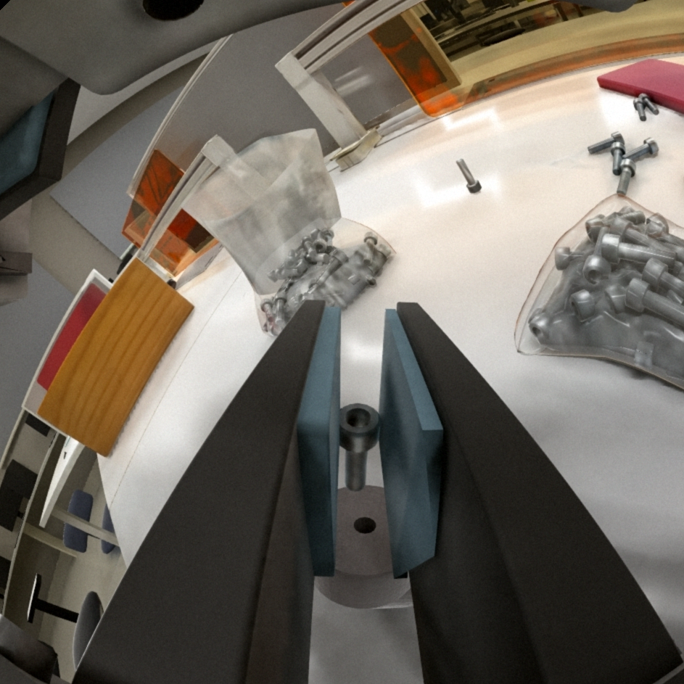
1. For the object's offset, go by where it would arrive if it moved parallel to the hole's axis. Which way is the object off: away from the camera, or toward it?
away

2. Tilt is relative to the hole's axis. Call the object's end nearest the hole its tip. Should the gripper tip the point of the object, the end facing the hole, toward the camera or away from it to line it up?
Toward the camera

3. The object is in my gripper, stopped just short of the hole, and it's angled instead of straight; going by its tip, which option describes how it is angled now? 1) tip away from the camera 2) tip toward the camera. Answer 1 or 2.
1

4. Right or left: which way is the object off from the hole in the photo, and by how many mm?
Left, 3 mm

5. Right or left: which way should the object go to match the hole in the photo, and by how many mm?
Right, 3 mm
